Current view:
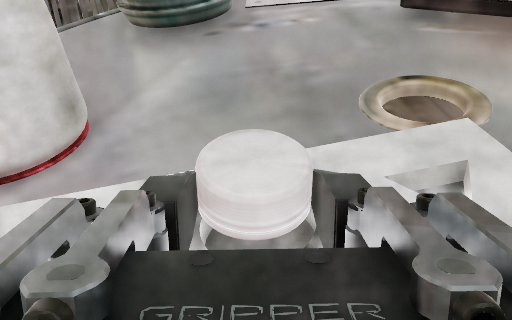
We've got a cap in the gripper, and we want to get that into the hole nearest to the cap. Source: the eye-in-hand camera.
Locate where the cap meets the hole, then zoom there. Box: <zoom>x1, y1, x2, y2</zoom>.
<zoom>160, 100, 370, 310</zoom>
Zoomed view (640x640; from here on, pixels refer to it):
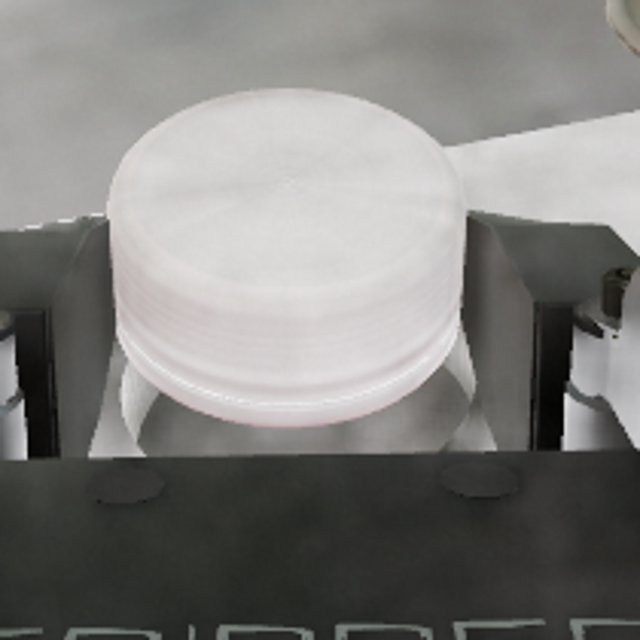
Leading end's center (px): (286, 299)
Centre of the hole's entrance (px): (297, 369)
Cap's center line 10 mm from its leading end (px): (287, 237)
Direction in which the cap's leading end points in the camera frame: [0.00, 0.78, 0.62]
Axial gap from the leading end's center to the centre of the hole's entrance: 0.0065 m
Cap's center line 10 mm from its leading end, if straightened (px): (279, 234)
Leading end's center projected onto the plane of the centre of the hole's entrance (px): (291, 338)
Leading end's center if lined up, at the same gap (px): (292, 330)
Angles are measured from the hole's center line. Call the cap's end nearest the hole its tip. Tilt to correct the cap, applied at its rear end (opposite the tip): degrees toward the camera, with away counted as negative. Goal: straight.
-4°
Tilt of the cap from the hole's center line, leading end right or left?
Left
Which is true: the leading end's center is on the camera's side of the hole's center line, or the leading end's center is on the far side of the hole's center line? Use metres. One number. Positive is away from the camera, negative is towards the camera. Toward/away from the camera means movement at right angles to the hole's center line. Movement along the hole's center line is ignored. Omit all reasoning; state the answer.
0.0059
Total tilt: 7°
